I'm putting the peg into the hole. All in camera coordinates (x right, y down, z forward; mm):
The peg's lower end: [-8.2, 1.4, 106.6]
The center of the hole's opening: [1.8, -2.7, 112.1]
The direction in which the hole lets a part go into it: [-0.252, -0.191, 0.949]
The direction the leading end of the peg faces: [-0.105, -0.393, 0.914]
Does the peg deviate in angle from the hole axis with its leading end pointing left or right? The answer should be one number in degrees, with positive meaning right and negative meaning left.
8
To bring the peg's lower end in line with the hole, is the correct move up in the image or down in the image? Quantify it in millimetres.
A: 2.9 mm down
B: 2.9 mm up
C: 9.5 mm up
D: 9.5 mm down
B
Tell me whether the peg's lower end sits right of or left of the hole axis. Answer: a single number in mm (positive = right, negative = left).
-11.2
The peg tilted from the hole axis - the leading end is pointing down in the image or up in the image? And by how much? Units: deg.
12° up
